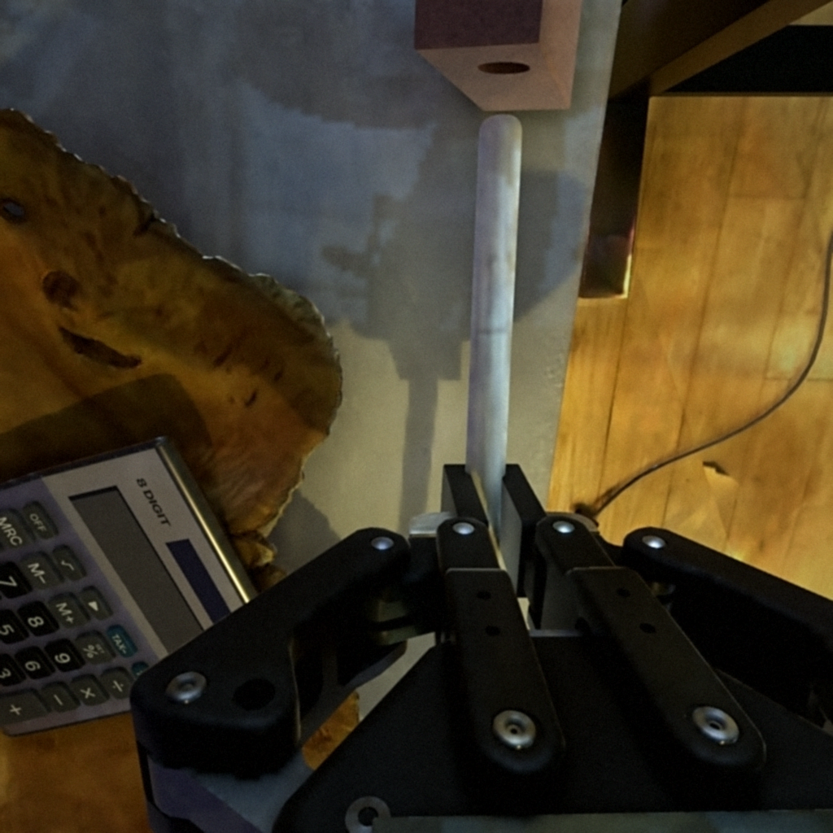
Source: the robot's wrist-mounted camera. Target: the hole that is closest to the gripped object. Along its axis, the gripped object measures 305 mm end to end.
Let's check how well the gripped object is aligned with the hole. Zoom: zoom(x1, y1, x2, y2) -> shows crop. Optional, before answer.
zoom(370, 20, 620, 270)
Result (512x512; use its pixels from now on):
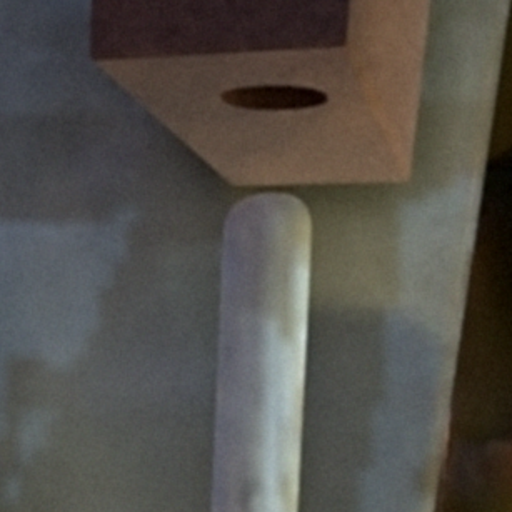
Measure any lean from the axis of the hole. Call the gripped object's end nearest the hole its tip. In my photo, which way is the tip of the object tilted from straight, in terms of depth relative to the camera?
Away from the camera
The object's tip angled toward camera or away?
away
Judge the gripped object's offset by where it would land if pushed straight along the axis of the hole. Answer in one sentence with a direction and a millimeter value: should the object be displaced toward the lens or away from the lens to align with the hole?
It should be displaced 2 mm toward the lens.
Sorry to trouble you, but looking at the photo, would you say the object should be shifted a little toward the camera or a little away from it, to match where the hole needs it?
toward
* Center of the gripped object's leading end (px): (269, 196)
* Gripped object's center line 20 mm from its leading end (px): (262, 360)
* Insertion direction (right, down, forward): [0.05, -0.95, -0.31]
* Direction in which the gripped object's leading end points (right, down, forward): [0.02, -0.99, -0.15]
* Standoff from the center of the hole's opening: 11 mm
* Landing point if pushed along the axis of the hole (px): (276, 103)
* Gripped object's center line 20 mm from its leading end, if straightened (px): (255, 363)
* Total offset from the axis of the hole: 2 mm
